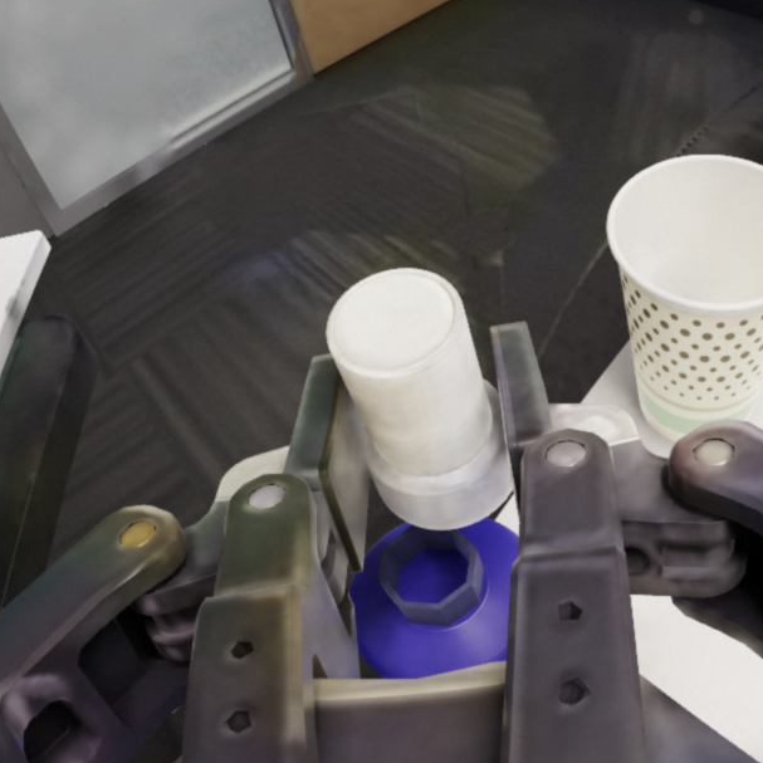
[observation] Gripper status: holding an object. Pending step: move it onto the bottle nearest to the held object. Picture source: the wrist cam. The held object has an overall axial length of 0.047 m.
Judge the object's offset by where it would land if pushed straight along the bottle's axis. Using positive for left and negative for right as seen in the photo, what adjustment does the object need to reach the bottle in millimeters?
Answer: +12 mm
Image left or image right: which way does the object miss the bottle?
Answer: Image right
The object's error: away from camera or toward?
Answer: Away from the camera.
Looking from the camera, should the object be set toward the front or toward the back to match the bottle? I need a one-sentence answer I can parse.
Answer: It should be set toward the front.
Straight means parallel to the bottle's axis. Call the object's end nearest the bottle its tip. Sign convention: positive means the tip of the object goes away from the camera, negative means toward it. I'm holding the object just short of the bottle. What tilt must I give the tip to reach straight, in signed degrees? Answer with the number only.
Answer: -3
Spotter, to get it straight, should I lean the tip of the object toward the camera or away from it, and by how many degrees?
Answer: Toward the camera, 3°
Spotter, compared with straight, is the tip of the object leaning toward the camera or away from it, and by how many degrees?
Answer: Away from the camera, 3°
